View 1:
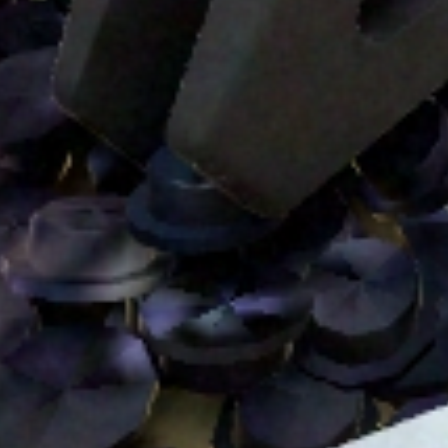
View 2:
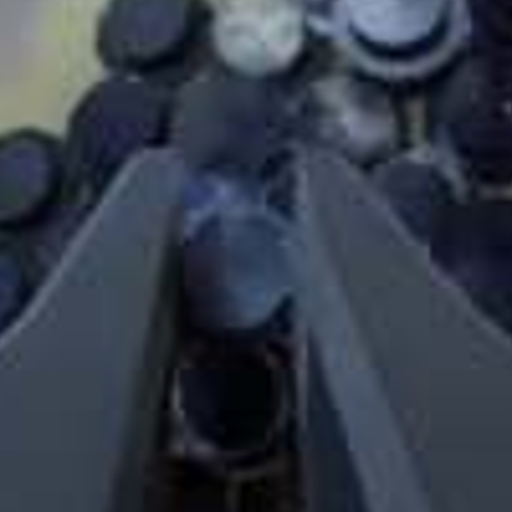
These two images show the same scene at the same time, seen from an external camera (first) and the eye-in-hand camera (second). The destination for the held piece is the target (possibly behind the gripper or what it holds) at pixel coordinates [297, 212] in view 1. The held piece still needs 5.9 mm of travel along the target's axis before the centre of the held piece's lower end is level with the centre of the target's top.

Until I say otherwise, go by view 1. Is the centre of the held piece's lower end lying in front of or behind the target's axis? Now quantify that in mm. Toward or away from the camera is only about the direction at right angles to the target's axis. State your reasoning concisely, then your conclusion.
View 1: leading end at (209, 211), target at (297, 212)
View 2: leading end at (233, 275), target at (226, 392)
Let g be the gap along the axis, d the offset away from view 1's camera, and s the offset to the right in view 1
s ≈ -7.3 mm
In view 1 it looks 0.1 mm out along the axis: 0.69 g + 0.72 d + 0.03 s = 0.1
In view 2 it looks 5.7 mm out along the axis: 0.26 g - 0.96 d + 0.13 s = 5.7
Solving: g = 6.0 mm, d = -5.3 mm
Answer: In front, 5.3 mm
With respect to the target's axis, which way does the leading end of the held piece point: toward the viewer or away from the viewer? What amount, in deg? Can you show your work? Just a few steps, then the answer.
If it were straight, the held piece would be seen about 44° from end-on
It's seen about 61° from end-on
Its back end leans 61 - 44 = 17° away from the viewer, so its leading end points toward the viewer
Answer: Toward, 17°
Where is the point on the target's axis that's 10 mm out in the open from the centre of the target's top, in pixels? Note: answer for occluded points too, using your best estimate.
(304, 129)
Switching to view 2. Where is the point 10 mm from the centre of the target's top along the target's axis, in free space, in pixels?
(201, 371)
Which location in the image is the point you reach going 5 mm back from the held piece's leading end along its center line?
(235, 271)
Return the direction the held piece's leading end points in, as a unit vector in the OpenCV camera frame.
[0.00, 0.28, 0.96]
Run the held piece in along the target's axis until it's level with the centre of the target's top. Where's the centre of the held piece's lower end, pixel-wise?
(246, 291)
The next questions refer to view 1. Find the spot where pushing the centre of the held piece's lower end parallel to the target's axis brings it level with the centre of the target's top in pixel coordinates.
(207, 261)
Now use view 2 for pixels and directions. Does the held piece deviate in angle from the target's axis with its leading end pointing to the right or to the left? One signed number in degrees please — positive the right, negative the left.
-13
